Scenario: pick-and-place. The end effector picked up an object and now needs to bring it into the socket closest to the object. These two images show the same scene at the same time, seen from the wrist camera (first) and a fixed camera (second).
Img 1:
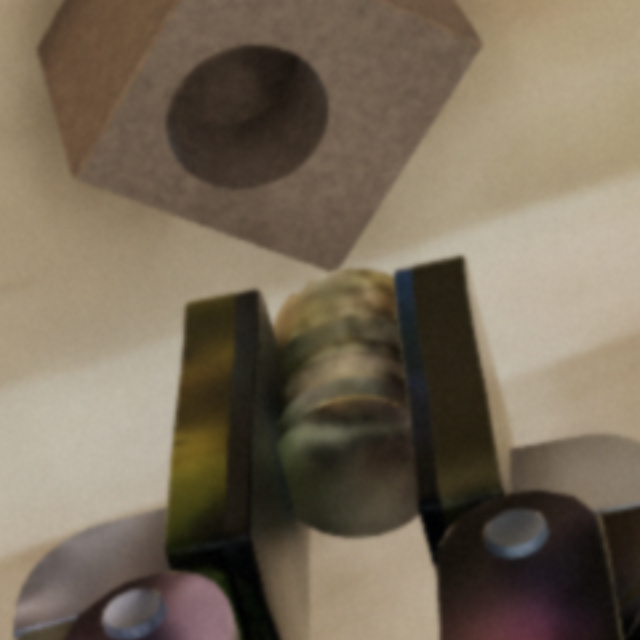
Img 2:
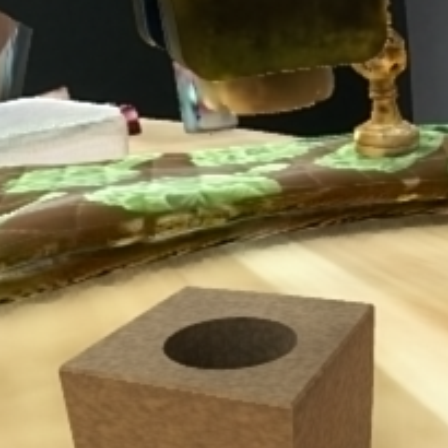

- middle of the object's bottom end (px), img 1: (353, 332)
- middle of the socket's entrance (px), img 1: (248, 118)
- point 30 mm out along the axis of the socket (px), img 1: (317, 281)
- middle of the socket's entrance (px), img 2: (230, 340)
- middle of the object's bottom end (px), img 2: (269, 101)
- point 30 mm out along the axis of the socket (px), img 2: (205, 94)
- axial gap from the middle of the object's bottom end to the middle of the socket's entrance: 28.5 mm
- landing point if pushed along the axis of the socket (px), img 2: (285, 324)
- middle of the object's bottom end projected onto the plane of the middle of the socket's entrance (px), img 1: (285, 176)
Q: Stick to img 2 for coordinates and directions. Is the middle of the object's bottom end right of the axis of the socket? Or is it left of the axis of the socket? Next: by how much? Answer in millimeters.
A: right, 7.1 mm
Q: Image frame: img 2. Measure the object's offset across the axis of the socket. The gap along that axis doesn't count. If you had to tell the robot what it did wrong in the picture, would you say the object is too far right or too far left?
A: I'd say it's too far right.
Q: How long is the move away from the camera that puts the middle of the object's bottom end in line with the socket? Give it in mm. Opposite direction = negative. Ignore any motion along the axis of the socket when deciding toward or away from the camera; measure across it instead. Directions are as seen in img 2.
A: -4.4
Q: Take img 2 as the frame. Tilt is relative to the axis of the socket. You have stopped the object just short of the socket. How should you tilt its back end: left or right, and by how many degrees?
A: Right, 3°
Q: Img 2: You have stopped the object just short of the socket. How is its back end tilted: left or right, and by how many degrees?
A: Left, 3°
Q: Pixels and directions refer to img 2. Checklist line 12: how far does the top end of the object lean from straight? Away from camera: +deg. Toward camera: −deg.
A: -13°
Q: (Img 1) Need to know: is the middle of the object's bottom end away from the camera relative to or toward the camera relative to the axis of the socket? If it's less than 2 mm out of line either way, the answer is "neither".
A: away
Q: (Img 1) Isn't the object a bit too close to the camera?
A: No
